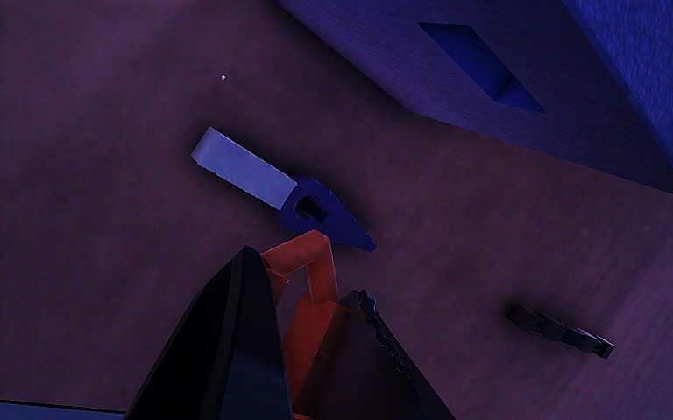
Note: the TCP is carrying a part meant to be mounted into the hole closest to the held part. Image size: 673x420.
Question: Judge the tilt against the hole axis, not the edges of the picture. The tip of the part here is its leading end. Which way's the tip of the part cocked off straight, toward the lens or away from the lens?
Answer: Away
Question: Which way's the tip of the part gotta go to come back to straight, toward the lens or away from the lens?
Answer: Toward
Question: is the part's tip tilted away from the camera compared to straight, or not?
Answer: yes
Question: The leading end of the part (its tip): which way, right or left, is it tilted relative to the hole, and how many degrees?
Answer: Left, 8.2°
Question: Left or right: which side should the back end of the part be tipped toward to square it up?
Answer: Left
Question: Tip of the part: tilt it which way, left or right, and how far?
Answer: 8.2° to the right
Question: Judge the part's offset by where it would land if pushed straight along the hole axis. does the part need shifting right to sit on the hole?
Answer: yes
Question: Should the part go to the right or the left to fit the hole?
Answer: It should go to the right.
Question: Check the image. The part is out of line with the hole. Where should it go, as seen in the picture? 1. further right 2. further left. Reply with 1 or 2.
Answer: 1
